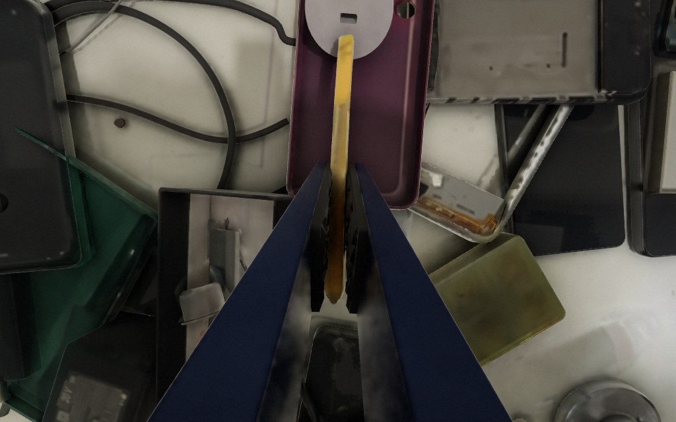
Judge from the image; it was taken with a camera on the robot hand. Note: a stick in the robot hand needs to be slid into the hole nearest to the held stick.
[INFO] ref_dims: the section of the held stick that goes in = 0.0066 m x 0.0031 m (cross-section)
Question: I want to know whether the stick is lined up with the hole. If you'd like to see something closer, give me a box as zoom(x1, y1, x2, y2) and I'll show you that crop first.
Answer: zoom(280, 0, 410, 130)
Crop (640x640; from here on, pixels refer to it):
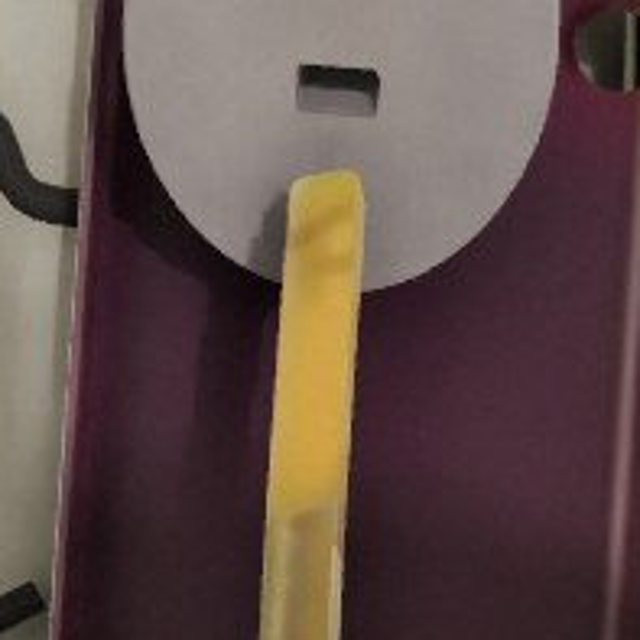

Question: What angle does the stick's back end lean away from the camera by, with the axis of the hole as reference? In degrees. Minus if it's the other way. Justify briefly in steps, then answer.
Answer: If it were straight, the stick would be seen about 36° from end-on
It's seen about 38° from end-on
Its back end leans 38 - 36 = 2° away from the camera, so its leading end points towards the camera
Answer: 2

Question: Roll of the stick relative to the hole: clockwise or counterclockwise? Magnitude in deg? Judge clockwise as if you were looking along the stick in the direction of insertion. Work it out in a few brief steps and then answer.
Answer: Across its leading end, its midline runs from [293, 193] to [362, 176]
Matched to the hole, that would run from [292, 182] to [362, 187]
So it's rolled about 17° counterclockwise
Answer: 17° counterclockwise

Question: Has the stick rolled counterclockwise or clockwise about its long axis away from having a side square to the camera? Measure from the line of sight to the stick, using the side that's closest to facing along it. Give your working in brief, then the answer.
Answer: Across its leading end, its midline runs from [293, 193] to [362, 176]
Square to the camera, that would run from [292, 183] to [362, 187]
So it's rolled about 17° counterclockwise
Answer: Counterclockwise

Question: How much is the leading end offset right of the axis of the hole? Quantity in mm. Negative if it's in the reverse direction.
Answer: -0.2

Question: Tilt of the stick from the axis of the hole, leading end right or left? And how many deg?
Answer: 1° left

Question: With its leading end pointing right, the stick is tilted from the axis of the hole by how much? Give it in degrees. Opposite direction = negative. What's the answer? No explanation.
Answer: -1

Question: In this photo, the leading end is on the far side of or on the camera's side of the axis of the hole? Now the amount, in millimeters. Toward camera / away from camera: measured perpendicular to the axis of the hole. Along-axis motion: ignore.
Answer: 4.2 mm to the far side

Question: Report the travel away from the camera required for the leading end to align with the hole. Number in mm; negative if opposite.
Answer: -4.2

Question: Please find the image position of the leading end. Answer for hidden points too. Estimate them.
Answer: [327, 185]

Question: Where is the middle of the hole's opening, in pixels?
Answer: [337, 91]

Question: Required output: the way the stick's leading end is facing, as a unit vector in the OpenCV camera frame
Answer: [0.05, -0.98, 0.20]

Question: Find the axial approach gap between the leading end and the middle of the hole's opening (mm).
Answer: 4.7

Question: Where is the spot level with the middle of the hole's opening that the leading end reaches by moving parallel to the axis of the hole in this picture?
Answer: [330, 145]

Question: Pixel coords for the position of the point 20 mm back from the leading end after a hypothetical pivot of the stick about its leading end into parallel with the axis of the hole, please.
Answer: [313, 366]
